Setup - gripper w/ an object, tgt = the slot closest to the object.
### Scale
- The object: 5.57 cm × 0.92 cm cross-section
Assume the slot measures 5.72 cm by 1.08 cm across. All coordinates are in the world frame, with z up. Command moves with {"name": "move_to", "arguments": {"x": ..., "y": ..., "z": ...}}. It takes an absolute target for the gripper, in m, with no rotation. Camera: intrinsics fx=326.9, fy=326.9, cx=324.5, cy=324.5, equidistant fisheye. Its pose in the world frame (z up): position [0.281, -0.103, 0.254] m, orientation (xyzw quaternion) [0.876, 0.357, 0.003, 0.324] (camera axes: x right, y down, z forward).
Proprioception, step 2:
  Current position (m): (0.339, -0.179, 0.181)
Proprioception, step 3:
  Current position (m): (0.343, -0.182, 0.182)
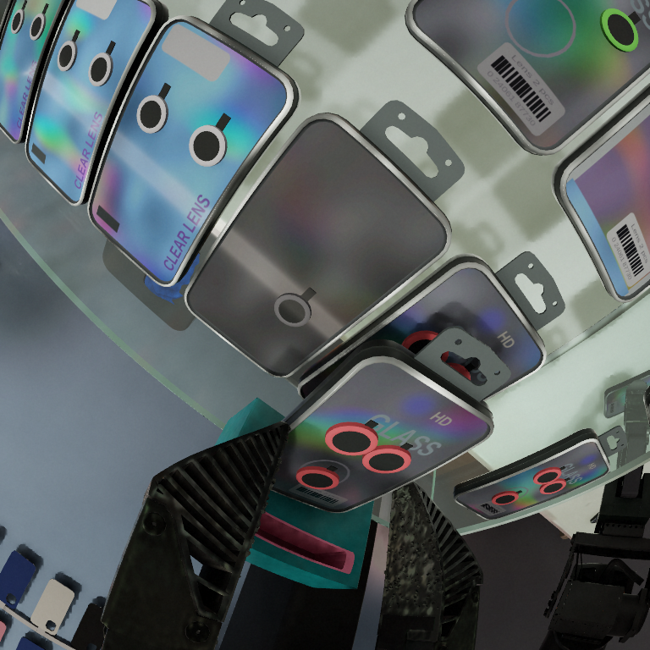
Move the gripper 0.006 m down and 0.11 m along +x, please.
{"name": "move_to", "arguments": {"x": 0.453, "y": -0.182, "z": 0.176}}
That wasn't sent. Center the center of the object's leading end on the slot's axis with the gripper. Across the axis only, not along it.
{"name": "move_to", "arguments": {"x": 0.359, "y": -0.182, "z": 0.202}}
